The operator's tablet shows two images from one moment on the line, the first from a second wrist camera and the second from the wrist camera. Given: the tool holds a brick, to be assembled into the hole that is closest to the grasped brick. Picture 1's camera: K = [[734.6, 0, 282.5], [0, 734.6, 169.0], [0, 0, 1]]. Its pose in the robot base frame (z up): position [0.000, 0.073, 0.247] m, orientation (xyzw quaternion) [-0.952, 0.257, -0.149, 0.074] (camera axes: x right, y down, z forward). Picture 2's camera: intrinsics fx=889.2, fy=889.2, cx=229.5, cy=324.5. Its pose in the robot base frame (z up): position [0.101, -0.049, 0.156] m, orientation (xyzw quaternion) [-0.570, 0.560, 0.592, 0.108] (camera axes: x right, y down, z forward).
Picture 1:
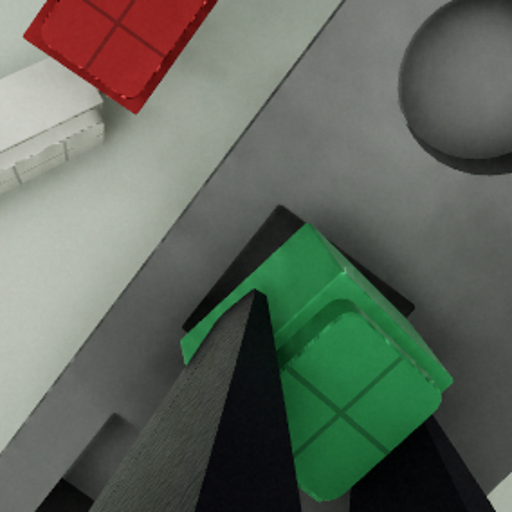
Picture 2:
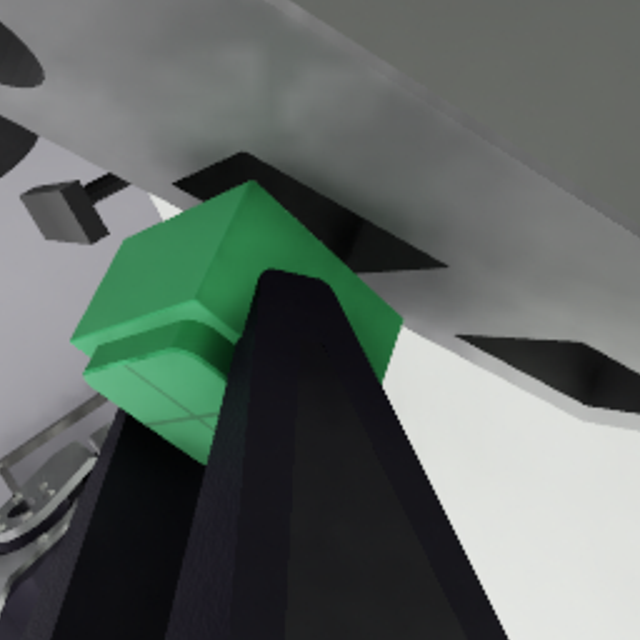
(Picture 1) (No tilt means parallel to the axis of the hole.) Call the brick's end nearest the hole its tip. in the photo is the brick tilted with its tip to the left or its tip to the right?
left
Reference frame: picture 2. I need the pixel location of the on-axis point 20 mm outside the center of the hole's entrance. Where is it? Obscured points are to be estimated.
[246, 344]
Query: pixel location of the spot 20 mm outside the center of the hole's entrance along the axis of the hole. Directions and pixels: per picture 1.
[287, 366]
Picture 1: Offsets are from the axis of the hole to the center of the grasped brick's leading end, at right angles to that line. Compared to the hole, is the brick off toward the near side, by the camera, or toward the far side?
Toward the near side, 2.1 mm.
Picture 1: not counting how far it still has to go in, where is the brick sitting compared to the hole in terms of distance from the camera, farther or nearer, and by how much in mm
nearer, 2.1 mm
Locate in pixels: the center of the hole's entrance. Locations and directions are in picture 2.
[299, 222]
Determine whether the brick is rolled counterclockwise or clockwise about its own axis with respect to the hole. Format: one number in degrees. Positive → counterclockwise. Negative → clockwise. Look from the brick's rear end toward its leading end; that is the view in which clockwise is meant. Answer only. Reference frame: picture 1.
-11
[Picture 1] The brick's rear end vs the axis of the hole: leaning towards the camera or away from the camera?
Away
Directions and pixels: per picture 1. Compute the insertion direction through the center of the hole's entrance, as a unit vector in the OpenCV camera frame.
[0.10, -0.23, 0.97]
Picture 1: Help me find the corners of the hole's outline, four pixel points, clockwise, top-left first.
[279, 202], [417, 306], [311, 424], [180, 327]
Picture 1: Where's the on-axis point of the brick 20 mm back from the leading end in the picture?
[332, 397]
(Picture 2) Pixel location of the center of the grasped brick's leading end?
[258, 278]
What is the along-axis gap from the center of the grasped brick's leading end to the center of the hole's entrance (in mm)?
10.4 mm
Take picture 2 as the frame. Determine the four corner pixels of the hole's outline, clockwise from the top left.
[170, 184], [243, 150], [451, 267], [340, 274]
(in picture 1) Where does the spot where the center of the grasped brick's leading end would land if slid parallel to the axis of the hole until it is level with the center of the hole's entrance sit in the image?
[303, 308]
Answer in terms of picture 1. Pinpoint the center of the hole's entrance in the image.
[296, 317]
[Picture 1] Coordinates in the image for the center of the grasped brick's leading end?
[299, 331]
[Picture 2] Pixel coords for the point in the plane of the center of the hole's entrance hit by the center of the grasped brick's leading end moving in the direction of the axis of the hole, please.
[286, 215]
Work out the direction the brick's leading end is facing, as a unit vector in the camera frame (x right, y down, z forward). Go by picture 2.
[0.36, -0.81, 0.47]
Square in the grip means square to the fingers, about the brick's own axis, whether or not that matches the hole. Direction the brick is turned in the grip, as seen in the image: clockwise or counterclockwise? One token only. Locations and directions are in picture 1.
clockwise
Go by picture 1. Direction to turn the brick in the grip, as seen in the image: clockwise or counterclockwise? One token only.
counterclockwise
